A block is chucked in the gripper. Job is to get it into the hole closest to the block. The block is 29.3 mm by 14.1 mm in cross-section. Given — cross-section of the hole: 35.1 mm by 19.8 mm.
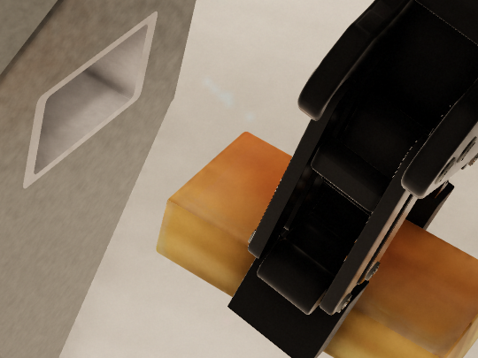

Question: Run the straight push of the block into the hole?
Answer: Not yet. Move the block 0.51 cm toward the top of the picture and 0.40 cm nearer to the camera. Then slide it straight in.
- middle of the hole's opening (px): (92, 97)
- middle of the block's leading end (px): (199, 188)
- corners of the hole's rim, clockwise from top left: (46, 98), (148, 22), (133, 97), (32, 177)
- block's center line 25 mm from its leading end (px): (308, 251)
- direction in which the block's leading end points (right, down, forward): [-0.82, -0.44, 0.35]
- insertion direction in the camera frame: [-0.82, -0.44, 0.36]
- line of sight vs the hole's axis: 68 deg
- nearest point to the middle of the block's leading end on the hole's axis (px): (207, 162)
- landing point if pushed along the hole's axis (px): (86, 123)
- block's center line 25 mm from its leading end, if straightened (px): (308, 250)
